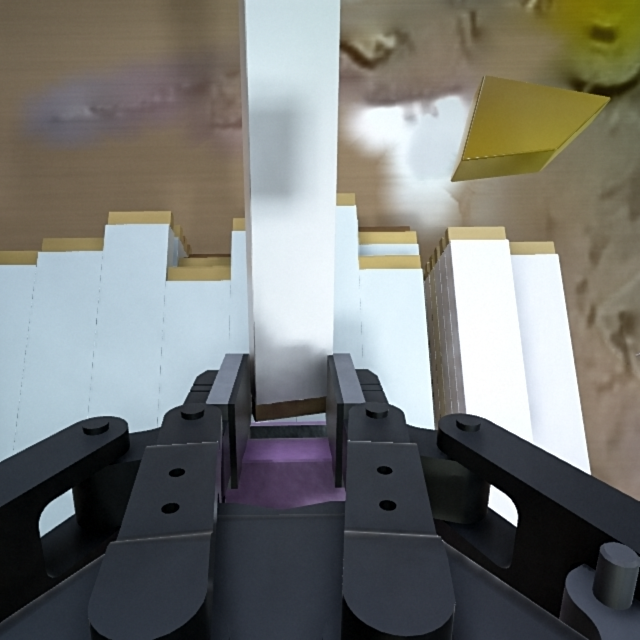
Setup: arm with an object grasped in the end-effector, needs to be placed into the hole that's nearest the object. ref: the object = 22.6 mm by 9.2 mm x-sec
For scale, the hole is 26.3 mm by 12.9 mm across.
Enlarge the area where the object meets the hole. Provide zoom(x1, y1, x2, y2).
zoom(160, 140, 490, 470)
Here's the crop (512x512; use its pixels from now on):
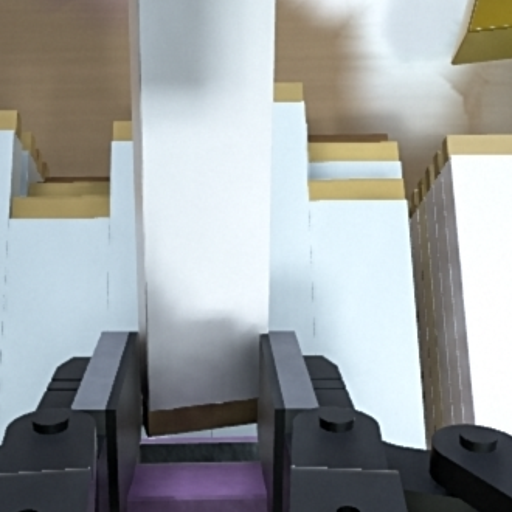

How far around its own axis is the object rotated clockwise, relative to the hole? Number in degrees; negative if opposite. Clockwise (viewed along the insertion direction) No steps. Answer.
-15

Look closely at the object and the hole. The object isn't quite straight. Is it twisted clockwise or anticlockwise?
anticlockwise

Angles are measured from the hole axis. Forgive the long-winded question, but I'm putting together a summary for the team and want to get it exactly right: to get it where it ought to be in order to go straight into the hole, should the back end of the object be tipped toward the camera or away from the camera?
Away

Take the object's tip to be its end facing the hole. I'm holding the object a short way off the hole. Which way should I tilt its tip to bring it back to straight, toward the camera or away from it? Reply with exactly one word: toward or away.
toward

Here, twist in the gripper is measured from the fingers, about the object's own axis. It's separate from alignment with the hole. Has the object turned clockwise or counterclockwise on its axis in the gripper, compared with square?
Counterclockwise

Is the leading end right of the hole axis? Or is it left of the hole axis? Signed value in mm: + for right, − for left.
-0.2

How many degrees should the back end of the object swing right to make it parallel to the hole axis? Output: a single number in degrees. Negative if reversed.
-1

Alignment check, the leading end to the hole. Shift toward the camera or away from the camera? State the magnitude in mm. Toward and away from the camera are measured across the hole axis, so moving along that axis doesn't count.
0.2 mm away

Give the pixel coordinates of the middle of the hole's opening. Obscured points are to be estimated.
(204,452)

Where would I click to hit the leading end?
(203,425)

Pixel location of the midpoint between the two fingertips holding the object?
(198,393)

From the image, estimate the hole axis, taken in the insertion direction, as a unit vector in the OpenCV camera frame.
[0.01, 1.00, 0.09]

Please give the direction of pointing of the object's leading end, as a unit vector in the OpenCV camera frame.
[-0.01, 0.95, 0.31]

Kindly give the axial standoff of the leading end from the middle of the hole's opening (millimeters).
5.4
